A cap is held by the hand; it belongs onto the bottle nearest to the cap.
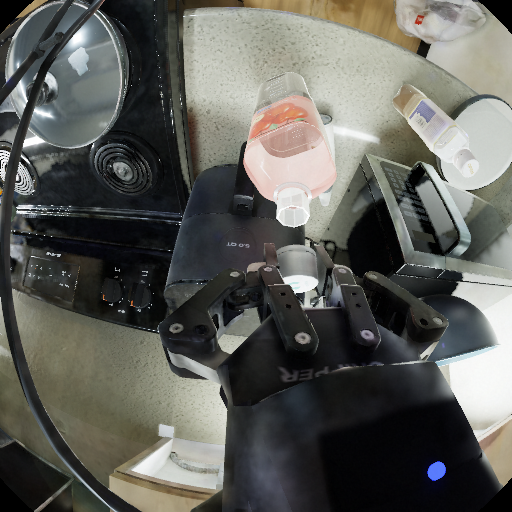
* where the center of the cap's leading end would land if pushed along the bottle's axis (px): (293, 222)
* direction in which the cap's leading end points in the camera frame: [0.01, -0.85, 0.52]
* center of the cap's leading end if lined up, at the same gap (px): (293, 251)
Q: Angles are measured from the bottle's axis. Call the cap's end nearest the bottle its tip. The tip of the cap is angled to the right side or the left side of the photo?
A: It is angled to the left side.
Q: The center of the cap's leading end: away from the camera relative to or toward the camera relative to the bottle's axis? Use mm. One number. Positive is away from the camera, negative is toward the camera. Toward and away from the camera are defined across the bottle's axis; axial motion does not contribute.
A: +7
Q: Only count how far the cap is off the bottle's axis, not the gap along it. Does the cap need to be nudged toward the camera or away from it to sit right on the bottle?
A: Toward it
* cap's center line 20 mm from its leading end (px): (296, 281)
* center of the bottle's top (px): (293, 216)
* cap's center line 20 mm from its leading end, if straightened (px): (294, 281)
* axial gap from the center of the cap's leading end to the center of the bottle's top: 32 mm
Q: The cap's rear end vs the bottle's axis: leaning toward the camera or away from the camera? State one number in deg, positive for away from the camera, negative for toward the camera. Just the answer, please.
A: +1
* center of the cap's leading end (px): (294, 256)
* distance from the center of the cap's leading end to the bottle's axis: 7 mm
